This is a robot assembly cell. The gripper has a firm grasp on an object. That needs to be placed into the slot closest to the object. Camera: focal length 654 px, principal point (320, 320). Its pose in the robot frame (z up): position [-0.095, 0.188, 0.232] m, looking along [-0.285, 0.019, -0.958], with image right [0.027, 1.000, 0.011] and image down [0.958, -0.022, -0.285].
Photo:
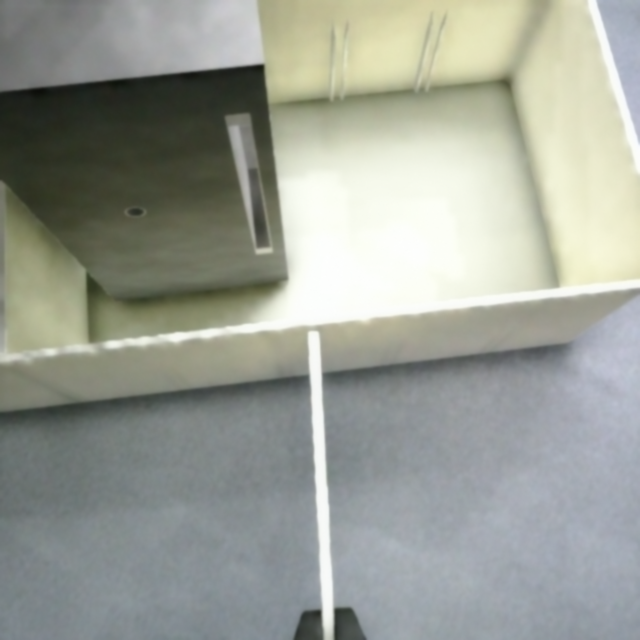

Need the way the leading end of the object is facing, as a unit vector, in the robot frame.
[-1.00, -0.03, 0.09]
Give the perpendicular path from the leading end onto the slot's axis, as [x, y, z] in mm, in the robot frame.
[1.1, -10.9, -0.7]
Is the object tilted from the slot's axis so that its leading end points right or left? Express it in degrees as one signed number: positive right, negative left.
4
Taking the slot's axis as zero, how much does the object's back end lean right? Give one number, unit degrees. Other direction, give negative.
-4
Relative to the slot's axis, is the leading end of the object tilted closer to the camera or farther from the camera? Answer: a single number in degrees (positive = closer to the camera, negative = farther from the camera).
5
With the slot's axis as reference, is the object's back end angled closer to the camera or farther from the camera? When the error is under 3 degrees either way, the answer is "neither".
farther
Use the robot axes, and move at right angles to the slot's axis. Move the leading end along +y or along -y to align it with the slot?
-y
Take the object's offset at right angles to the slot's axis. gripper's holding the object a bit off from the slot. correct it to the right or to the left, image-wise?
to the left
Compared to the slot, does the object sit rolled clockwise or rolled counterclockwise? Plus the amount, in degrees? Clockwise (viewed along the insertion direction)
1 degree counterclockwise
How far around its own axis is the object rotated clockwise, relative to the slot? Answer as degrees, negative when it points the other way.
-1
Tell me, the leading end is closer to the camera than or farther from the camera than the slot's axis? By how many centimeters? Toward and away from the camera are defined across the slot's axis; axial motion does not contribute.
0.07 cm closer
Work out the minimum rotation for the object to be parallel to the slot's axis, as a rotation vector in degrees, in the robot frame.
[1, -5, 4]
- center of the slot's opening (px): (253, 198)
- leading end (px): (315, 356)
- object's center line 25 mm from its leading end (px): (320, 457)
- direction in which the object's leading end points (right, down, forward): [-0.05, -0.98, 0.20]
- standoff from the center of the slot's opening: 4.59 cm
